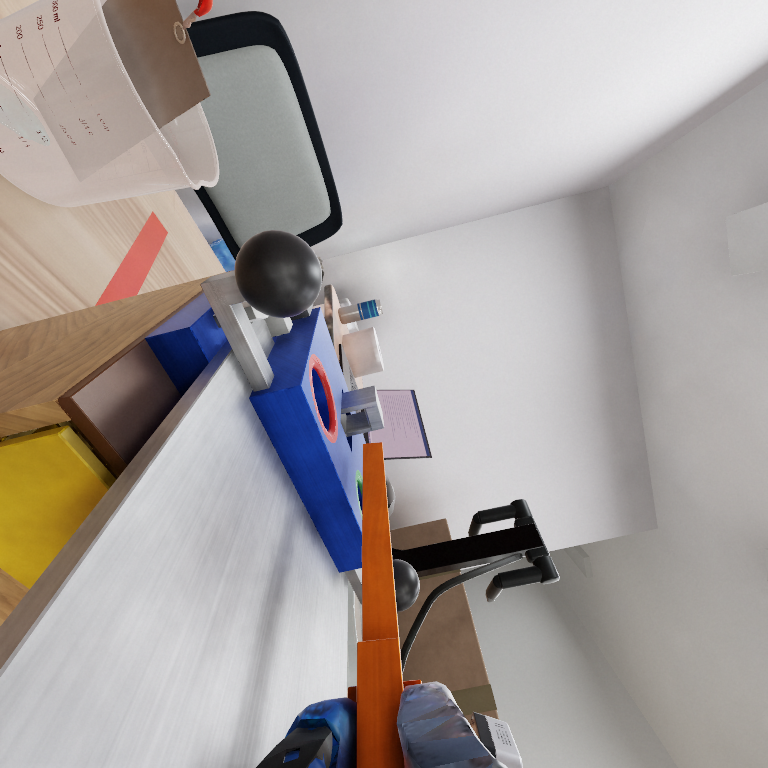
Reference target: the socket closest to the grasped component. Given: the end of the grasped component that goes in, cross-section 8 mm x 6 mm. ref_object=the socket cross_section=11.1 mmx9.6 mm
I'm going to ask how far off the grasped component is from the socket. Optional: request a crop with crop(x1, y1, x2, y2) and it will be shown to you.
crop(310, 360, 450, 500)
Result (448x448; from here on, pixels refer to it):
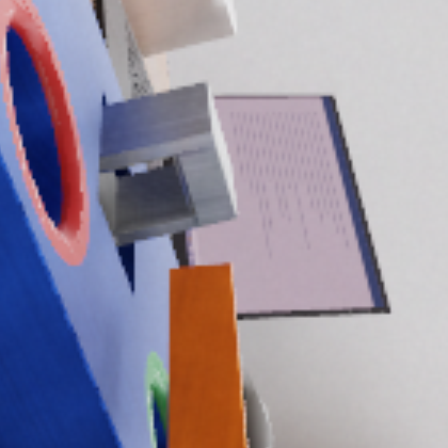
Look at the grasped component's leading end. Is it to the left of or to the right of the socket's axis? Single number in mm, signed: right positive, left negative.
7.4
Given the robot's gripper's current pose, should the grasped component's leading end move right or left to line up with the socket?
Left
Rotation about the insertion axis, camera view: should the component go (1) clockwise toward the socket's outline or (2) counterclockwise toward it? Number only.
2
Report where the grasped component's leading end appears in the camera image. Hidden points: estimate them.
(201, 279)
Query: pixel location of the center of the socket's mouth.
(143, 194)
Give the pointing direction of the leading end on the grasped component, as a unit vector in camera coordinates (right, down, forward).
[-0.06, -0.50, 0.86]
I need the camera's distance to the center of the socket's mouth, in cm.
16.2 cm
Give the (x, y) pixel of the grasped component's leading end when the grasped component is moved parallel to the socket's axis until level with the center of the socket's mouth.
(195, 188)
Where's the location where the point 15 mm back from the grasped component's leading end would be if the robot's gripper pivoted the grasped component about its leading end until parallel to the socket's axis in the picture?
(208, 363)
